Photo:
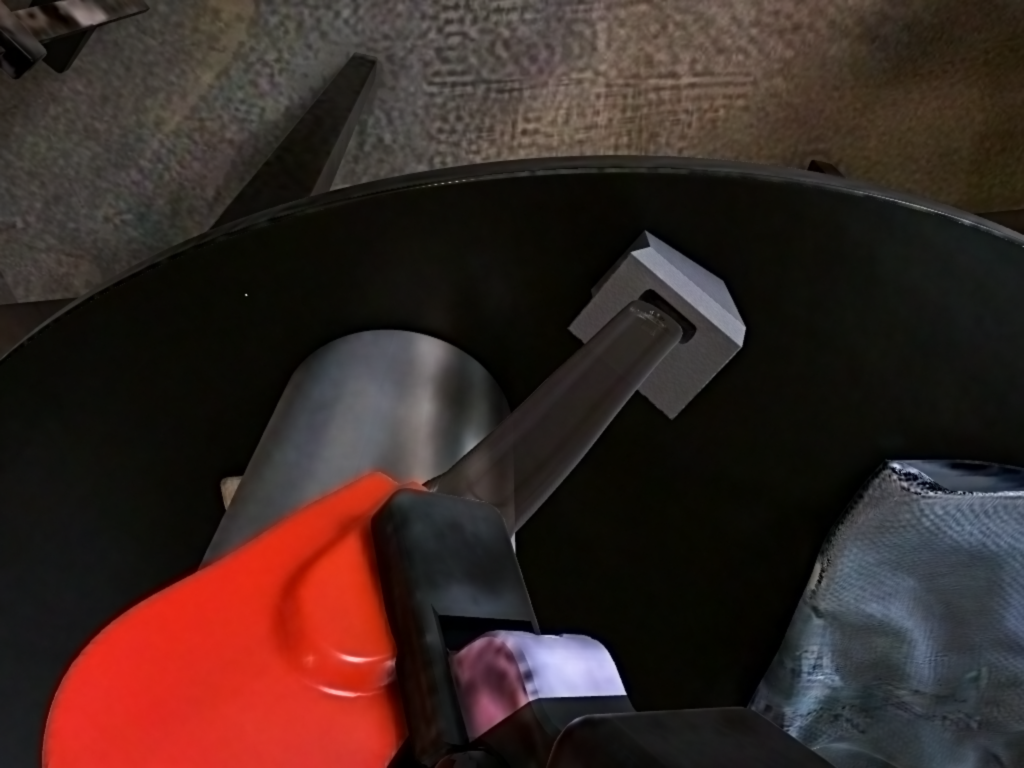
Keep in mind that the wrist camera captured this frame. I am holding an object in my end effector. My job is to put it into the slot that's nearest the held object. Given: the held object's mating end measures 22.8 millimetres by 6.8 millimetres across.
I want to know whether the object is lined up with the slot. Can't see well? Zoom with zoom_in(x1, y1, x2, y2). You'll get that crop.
zoom_in(580, 240, 720, 380)
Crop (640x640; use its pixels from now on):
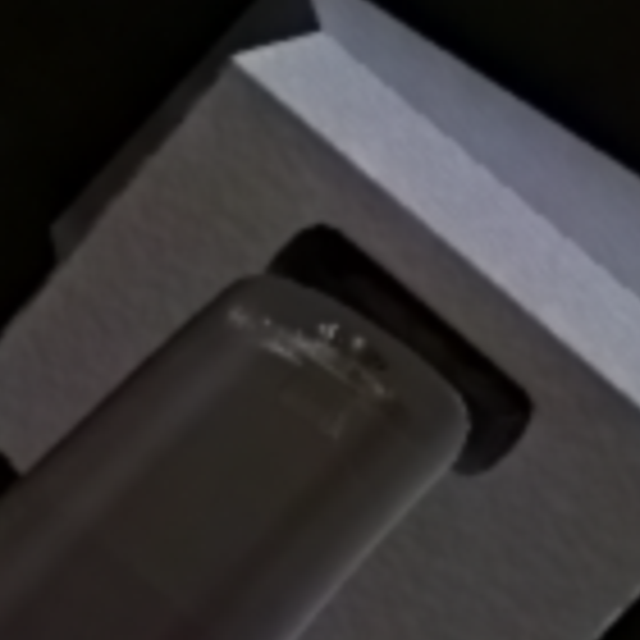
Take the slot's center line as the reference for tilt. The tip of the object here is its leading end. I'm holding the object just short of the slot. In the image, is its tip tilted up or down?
Up
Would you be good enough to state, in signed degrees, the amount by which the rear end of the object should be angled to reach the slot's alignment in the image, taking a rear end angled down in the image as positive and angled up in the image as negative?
-5°
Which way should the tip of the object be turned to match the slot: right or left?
Left
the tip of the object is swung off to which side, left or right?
right
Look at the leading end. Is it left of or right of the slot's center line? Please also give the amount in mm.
Left, 2 mm
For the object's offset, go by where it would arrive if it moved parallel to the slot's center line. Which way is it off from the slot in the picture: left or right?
Left
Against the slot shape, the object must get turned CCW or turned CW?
CW
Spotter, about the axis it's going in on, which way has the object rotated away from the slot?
Counterclockwise
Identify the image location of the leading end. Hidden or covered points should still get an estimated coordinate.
(361, 354)
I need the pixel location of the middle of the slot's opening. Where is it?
(393, 350)
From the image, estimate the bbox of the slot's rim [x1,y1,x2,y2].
[241, 208, 549, 492]
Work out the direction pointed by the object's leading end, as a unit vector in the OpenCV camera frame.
[0.38, -0.28, 0.88]
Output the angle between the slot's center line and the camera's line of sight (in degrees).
10°
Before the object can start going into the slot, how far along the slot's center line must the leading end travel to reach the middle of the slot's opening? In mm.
Hard to tell from nearly end-on: roughly 0 to 24 mm. A side view would help.
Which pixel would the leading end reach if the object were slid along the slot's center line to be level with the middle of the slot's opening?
(366, 349)
